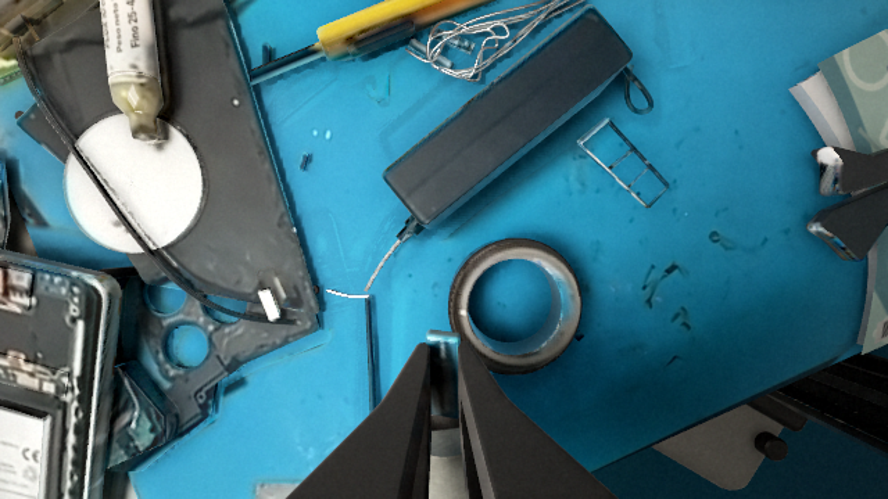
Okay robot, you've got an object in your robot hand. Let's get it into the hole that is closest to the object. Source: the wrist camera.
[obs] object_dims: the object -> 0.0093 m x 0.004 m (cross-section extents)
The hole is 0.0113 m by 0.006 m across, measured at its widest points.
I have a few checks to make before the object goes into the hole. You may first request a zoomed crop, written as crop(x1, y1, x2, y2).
crop(350, 309, 540, 499)
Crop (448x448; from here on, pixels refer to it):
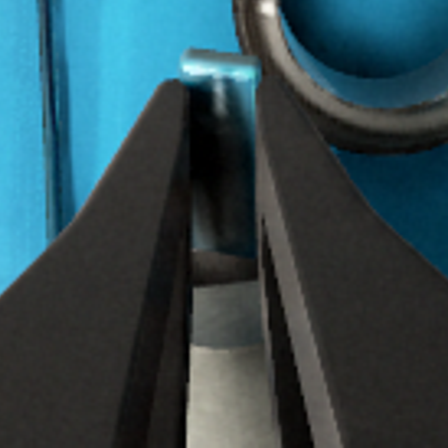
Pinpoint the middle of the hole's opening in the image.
(230, 264)
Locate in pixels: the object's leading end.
(225, 244)
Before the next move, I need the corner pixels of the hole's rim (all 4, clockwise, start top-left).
(187, 251), (271, 241), (275, 277), (187, 288)
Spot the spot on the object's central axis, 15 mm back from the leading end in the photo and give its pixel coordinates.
(222, 154)
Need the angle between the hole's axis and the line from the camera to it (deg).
44
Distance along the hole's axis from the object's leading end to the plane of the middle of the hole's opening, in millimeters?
5.5 mm
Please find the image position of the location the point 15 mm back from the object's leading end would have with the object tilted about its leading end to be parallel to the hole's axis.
(210, 149)
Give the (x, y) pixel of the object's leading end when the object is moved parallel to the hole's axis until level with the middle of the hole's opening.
(230, 277)
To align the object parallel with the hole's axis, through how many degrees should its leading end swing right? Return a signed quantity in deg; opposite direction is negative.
5
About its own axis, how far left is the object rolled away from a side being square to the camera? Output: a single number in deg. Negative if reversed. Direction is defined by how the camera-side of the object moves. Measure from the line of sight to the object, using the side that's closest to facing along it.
16
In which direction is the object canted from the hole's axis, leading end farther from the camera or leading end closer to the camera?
farther
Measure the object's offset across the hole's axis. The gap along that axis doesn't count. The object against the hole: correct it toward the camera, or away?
away
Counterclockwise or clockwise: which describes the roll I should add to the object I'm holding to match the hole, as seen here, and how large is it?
Counterclockwise, 17°.
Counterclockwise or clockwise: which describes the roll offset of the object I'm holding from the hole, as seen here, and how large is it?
Clockwise, 17°.
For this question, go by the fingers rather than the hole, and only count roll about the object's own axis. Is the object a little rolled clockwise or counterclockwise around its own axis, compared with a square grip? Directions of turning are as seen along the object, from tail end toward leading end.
clockwise
